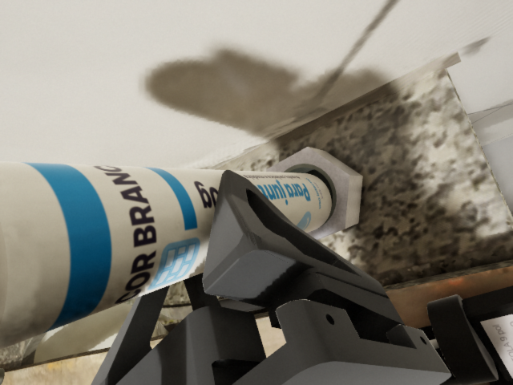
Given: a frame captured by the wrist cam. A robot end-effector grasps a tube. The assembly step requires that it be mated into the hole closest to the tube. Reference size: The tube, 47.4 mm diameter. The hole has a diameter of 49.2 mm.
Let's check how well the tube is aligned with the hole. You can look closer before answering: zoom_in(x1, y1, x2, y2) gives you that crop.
zoom_in(160, 80, 430, 350)
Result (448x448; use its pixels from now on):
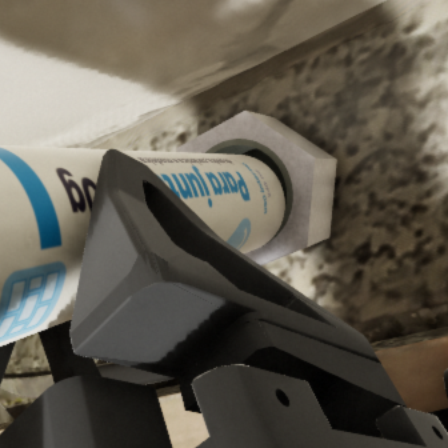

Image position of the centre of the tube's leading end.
[237, 203]

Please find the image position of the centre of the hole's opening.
[237, 194]

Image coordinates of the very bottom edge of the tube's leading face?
[243, 251]

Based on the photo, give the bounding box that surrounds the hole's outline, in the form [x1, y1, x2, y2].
[193, 145, 286, 244]

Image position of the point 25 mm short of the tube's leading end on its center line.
[216, 206]

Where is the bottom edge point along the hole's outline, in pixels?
[243, 244]

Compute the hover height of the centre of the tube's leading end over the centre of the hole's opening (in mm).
4

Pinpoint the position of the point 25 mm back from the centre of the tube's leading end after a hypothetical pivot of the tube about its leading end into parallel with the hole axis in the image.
[216, 206]

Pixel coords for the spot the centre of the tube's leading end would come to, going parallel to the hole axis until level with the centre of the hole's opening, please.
[240, 203]

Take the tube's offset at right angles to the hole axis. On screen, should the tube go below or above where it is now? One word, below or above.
above

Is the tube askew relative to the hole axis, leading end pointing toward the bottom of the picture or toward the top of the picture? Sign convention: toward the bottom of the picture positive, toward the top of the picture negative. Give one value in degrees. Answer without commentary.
-0.6

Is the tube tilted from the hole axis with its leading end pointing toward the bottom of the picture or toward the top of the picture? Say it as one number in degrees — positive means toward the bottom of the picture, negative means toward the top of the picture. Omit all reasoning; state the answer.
-0.6
